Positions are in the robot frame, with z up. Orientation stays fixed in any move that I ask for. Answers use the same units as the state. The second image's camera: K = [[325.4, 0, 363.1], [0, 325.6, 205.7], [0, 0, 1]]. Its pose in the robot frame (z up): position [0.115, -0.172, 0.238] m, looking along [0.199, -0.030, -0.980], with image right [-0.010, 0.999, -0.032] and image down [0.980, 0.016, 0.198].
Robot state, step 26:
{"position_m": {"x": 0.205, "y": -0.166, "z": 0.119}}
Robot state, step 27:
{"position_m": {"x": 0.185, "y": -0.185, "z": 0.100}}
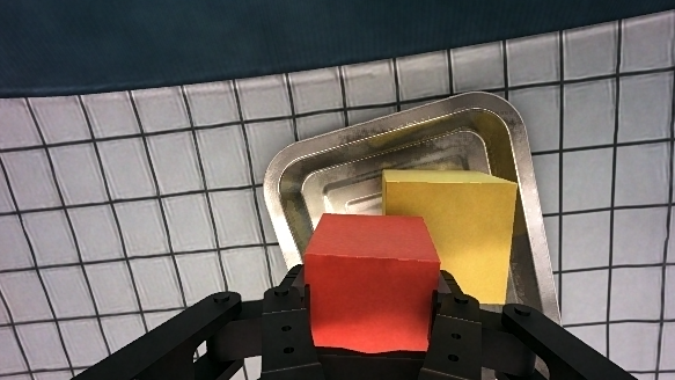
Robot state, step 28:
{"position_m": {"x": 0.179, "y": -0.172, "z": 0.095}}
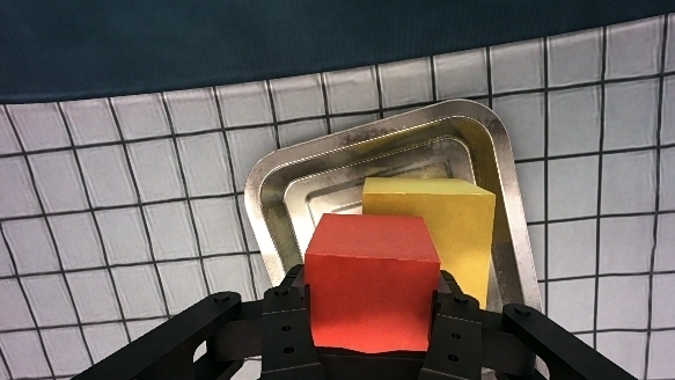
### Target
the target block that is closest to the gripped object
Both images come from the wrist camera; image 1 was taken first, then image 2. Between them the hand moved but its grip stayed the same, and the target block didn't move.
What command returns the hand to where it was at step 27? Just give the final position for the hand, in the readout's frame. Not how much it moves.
{"x": 0.185, "y": -0.185, "z": 0.100}
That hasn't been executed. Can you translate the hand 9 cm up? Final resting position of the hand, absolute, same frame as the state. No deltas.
{"x": 0.179, "y": -0.172, "z": 0.185}
